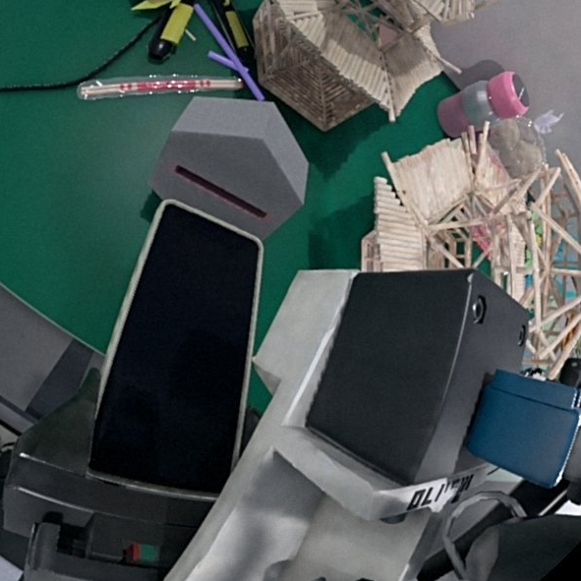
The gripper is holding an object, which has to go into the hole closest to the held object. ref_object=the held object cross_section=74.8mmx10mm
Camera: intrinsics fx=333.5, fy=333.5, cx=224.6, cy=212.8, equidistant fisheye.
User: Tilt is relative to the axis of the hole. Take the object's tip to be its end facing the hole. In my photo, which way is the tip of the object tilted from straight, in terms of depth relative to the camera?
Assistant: Away from the camera
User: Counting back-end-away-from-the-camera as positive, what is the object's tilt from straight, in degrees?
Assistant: -3 degrees
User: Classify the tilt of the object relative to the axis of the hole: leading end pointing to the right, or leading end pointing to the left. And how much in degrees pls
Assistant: 6 degrees left
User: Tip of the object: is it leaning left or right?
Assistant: Left.
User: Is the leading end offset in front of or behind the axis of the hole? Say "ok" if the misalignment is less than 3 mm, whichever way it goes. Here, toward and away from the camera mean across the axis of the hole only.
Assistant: In front
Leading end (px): [213, 221]
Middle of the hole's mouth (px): [220, 193]
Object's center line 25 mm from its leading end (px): [206, 251]
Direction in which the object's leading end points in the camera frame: [0.15, -0.73, 0.67]
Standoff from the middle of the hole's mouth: 30.3 mm
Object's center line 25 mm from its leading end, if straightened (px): [202, 251]
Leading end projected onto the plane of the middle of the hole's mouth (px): [225, 190]
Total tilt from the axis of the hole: 6 degrees
